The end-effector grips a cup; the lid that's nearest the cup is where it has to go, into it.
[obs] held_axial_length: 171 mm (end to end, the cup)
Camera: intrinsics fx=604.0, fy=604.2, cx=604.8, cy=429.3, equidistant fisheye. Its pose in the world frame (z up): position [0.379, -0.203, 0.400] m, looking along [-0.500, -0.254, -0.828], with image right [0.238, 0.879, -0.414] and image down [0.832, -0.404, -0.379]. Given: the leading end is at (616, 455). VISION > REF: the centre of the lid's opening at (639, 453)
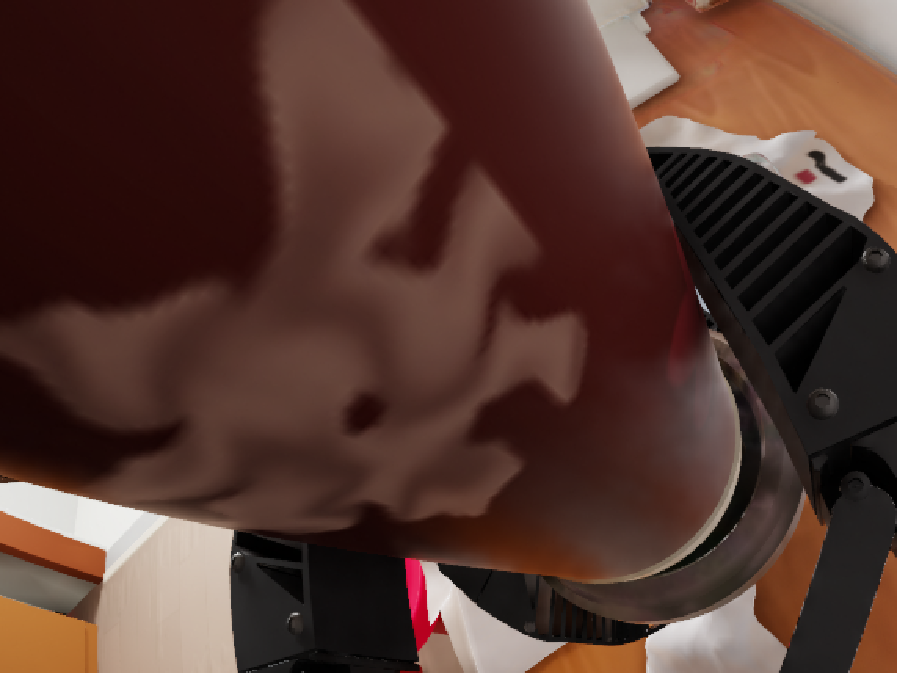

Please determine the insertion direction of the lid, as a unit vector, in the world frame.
[0.00, 0.00, -1.00]
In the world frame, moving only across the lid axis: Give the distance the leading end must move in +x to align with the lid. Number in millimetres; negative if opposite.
-6
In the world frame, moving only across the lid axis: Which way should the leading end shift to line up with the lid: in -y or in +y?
+y
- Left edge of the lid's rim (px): (529, 472)
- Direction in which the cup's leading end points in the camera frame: [0.36, 0.32, 0.88]
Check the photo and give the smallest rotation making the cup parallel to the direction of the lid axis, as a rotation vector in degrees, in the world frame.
[2, -5, 0]
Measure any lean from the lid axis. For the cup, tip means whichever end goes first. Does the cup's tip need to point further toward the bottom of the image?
Yes
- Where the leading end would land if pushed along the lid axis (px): (637, 474)
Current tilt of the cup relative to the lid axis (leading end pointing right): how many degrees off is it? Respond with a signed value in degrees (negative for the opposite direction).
-3
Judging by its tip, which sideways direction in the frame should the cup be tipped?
Right
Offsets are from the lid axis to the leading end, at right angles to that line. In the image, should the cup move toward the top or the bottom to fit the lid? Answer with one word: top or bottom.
top
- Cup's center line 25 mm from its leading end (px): (576, 422)
